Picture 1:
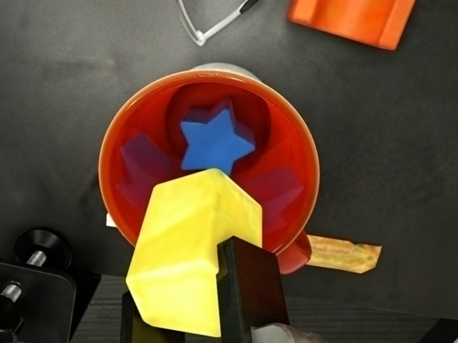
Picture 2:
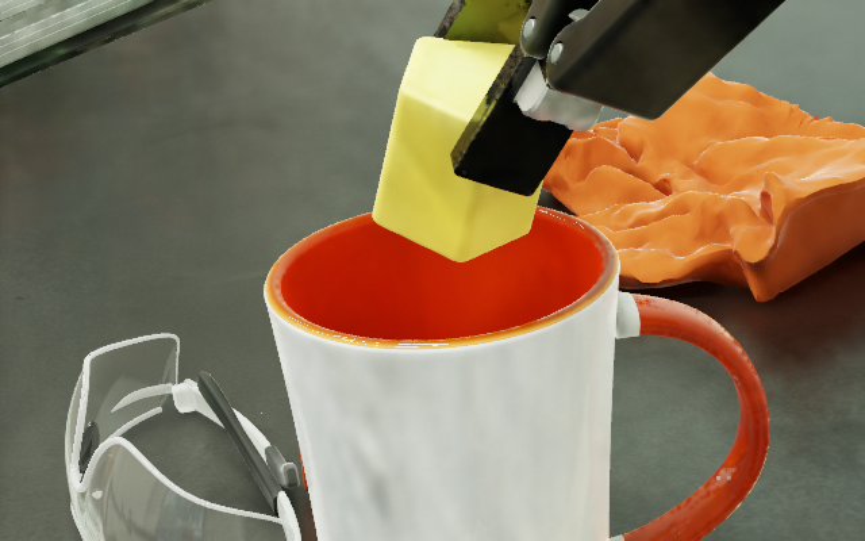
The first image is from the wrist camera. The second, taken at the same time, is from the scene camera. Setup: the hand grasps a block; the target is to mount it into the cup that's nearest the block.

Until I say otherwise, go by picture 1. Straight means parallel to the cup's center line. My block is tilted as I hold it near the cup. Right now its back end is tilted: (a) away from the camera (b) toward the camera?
a
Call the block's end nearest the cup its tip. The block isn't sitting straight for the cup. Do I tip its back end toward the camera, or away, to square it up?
Toward
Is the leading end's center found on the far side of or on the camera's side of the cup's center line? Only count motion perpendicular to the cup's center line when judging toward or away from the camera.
Far side
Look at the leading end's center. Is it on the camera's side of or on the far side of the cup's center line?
Far side
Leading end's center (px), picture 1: [205, 208]
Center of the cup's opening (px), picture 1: [208, 183]
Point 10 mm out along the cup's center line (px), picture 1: [207, 193]
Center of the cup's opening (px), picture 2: [440, 267]
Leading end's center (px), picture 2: [448, 211]
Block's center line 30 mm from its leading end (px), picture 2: [471, 113]
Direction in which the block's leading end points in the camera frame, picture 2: [-0.19, 0.78, 0.60]
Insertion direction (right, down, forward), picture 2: [0.08, 0.91, 0.41]
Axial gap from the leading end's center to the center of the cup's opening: 16 mm
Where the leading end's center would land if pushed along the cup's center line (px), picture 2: [452, 269]
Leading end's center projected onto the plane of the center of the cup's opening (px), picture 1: [208, 191]
